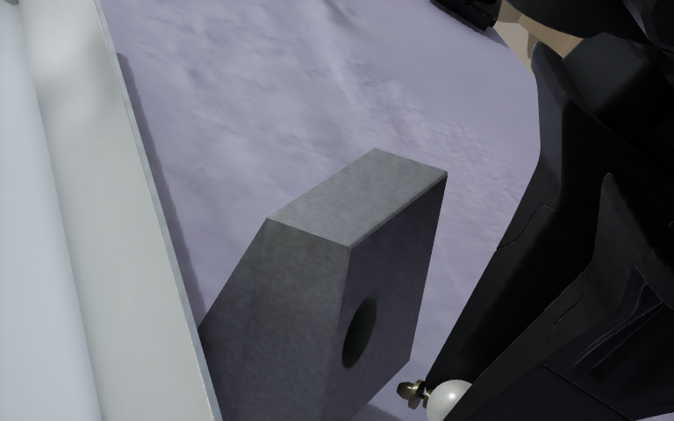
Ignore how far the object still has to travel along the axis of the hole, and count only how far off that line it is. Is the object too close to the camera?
No.
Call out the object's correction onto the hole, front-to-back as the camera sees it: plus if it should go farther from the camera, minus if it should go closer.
-5 mm
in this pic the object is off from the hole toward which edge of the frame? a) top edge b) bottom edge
b
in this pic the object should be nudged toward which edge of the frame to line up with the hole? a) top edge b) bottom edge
a
